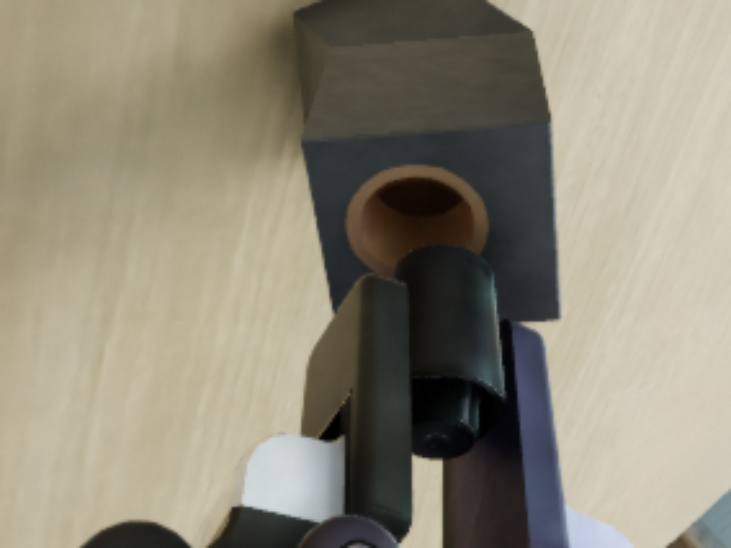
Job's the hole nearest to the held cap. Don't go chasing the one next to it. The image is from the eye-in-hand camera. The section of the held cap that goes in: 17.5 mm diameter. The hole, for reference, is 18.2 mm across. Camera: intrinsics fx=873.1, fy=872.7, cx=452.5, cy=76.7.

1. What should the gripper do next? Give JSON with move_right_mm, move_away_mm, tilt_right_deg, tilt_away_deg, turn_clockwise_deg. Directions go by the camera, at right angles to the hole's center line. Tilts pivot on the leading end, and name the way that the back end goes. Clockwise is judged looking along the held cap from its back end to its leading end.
{"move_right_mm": -4.4, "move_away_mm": -5.2, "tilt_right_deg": 0, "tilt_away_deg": -13, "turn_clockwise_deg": 0}

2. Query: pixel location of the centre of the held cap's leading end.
(443, 276)

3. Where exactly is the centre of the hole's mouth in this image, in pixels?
(417, 226)

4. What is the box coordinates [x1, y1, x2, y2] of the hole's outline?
[359, 177, 474, 273]

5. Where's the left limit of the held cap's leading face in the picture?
(392, 274)

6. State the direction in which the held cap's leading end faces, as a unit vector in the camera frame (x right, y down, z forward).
[0.02, -0.61, 0.79]

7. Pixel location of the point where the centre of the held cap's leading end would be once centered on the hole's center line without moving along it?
(415, 247)

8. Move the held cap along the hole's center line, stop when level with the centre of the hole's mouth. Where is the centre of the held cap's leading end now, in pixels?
(443, 255)
